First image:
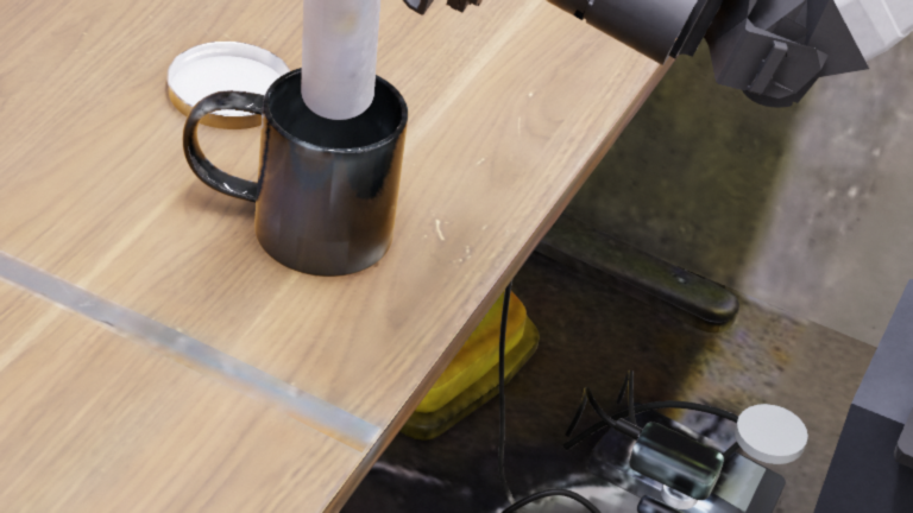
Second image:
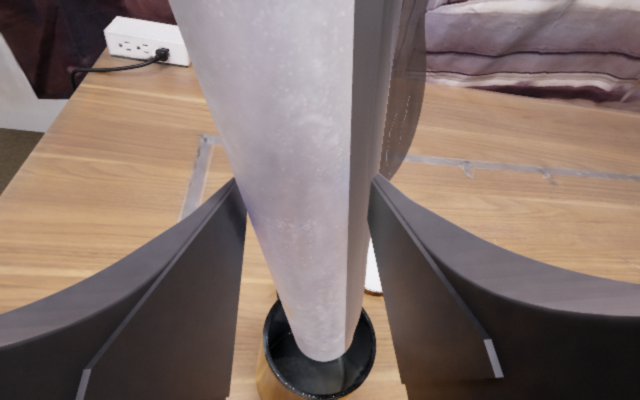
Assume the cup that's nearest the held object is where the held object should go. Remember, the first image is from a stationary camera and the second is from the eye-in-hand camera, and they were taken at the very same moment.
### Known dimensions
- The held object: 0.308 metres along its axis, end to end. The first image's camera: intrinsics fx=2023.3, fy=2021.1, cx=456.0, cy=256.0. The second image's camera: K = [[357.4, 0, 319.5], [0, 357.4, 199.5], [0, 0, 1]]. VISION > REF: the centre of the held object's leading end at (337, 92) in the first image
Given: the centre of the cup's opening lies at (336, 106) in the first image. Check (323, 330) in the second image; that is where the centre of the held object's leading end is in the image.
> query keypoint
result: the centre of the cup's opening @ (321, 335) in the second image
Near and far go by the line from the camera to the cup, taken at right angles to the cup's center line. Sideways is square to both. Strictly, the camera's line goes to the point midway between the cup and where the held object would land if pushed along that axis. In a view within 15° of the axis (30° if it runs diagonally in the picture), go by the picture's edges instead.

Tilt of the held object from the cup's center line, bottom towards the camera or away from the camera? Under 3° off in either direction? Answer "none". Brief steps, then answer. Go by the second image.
Bottom at (323, 330)
50 mm back along its center line: (321, 307)
If it were straight, that would be at (338, 301)
The difference has a component of 12.4 px towards the camera
At about 1.37 px/mm, that's 12.4 / 1.37 = 9.1 mm
Its tail end leans asin(9.1 / 50) = 10° that way, so its bottom points away from the camera
=> away
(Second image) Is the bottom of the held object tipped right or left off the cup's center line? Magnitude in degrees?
right, 9°
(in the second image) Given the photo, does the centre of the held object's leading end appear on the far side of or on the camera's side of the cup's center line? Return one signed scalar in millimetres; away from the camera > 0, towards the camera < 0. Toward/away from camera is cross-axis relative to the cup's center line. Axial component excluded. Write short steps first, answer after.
The second image: bottom at (323, 330), cup at (321, 335)
The first image: bottom at (337, 92), cup at (336, 106)
Let g be the gap along the axis, d the offset away from the second image's camera, and s the offset to the right in the second image
s ≈ 0.2 mm
In the second image it looks 4.3 mm out along the axis: 0.4 g + 0.92 d = 4.3
In the first image it looks 8.7 mm out along the axis: 0.8 g + 0.49 d + 0.34 s = 8.7
Solving: g = 10.8 mm, d = 0.0 mm
=> 0.0
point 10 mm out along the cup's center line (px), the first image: (337, 93)
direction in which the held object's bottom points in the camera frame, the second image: [0.04, 0.59, 0.80]
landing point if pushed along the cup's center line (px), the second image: (321, 335)
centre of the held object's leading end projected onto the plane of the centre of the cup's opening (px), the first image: (336, 106)
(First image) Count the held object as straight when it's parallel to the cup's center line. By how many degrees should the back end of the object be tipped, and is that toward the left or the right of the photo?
2°, toward the right.
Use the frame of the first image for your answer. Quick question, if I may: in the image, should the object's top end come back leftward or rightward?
It should come back 2° rightward.
